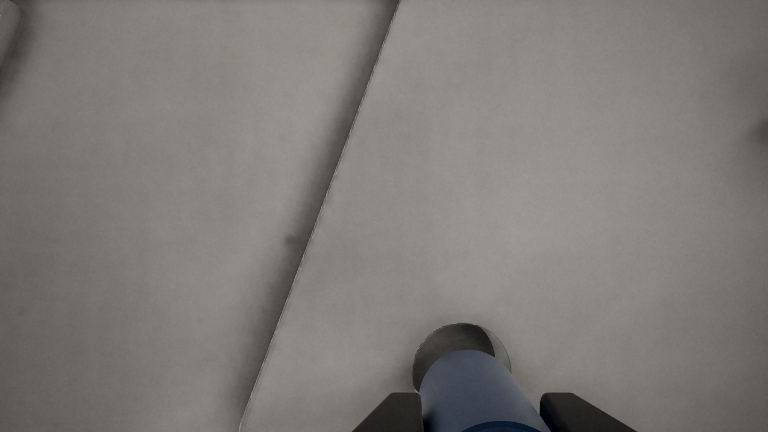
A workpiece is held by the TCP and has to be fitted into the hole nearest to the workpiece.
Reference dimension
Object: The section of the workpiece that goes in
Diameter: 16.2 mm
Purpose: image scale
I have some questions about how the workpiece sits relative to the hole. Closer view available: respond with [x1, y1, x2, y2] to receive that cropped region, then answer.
[350, 252, 530, 432]
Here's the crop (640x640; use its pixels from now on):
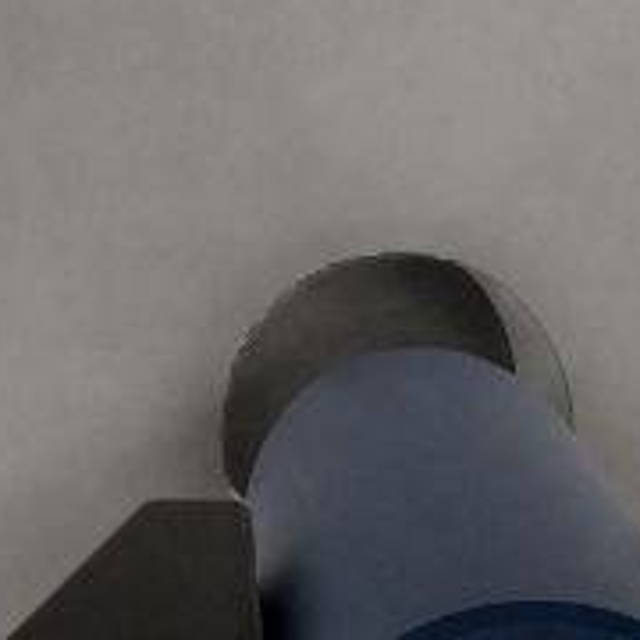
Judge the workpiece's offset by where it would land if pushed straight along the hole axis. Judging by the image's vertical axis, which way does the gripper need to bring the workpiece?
Up
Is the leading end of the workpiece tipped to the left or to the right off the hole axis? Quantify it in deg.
Right, 5 degrees
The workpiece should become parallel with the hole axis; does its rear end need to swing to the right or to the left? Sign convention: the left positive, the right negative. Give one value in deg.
-5
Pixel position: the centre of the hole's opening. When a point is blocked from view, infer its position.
x=397, y=430
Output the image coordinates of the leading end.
x=420, y=521
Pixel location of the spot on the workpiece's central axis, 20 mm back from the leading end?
x=455, y=625
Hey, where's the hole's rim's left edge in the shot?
x=221, y=431
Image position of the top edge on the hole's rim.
x=397, y=252
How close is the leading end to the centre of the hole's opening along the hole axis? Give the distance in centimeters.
Hard to tell from nearly end-on: roughly 0.00 to 0.90 cm. A side view would settle it.
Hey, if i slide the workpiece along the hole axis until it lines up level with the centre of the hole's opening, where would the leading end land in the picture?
x=404, y=501
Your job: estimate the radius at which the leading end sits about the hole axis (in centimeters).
0.34 cm
